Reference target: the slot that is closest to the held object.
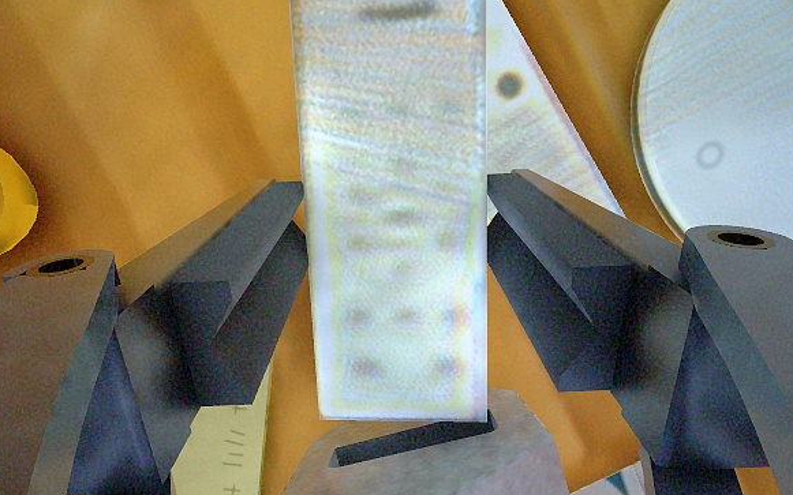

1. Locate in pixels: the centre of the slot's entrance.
(411, 439)
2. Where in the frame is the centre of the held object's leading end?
(402, 413)
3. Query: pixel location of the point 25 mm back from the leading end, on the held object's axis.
(399, 320)
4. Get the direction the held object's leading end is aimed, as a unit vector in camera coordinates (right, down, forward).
[0.04, 0.99, 0.13]
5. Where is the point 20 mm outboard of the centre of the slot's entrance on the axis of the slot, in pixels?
(392, 365)
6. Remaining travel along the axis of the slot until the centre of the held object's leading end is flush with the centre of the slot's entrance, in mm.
7.3 mm
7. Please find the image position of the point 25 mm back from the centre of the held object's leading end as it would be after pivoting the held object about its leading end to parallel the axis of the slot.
(378, 321)
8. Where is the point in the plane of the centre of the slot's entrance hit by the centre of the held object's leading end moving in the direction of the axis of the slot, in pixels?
(409, 440)
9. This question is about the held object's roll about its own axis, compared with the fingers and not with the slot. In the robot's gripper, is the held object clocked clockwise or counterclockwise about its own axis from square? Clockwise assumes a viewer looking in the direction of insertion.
clockwise
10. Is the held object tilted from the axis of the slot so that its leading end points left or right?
left
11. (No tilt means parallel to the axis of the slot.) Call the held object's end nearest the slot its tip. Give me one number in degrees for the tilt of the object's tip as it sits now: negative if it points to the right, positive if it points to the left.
+12°
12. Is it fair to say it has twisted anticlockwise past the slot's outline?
No
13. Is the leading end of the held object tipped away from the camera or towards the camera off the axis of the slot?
away
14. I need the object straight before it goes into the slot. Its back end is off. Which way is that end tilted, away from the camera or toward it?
Toward the camera.
